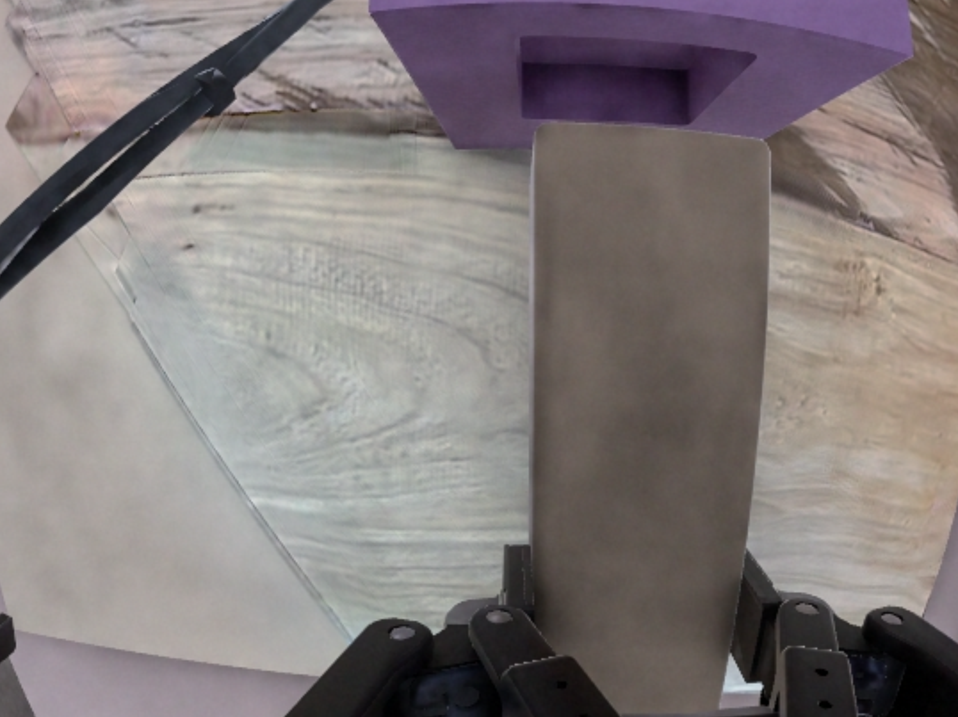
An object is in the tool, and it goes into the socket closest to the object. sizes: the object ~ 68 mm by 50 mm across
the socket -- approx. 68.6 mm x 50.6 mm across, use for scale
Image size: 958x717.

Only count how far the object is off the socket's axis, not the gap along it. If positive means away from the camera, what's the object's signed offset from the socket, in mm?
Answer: +2.7 mm
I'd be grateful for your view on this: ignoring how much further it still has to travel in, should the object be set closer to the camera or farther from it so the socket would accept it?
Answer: closer
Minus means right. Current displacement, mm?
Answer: -2.6 mm
